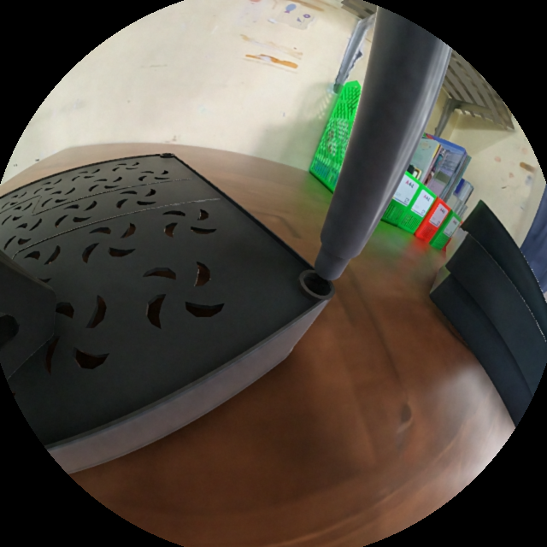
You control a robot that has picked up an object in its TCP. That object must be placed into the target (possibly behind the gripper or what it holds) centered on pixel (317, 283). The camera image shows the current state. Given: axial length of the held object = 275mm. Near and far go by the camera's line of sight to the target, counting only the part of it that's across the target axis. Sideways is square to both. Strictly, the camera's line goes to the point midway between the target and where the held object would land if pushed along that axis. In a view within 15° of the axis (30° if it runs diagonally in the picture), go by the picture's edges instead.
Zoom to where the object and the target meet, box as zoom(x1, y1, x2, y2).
zoom(250, 160, 420, 330)
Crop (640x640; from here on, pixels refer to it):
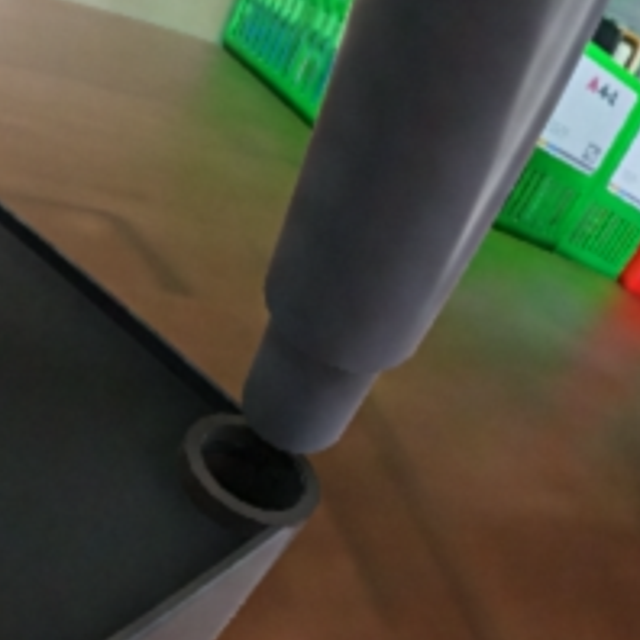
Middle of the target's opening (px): (254, 465)
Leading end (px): (294, 405)
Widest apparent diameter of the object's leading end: 109 px
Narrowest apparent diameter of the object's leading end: 87 px
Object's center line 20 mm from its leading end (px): (351, 289)
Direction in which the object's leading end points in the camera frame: [-0.04, 0.51, 0.86]
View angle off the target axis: 53.4°
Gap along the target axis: 5 mm
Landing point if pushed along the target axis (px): (274, 437)
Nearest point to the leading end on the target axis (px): (275, 432)

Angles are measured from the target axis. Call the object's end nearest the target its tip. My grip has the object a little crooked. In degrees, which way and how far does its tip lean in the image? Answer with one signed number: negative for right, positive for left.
-3.2°

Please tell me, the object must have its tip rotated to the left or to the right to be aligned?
To the left.

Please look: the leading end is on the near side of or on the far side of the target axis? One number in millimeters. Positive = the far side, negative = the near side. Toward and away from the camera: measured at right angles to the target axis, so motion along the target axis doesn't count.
7

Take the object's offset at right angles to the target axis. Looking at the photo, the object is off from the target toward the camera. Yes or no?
No

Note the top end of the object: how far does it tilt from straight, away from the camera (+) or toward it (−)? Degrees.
-22.2°

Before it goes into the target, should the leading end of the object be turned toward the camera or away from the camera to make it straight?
toward
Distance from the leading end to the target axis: 7 mm
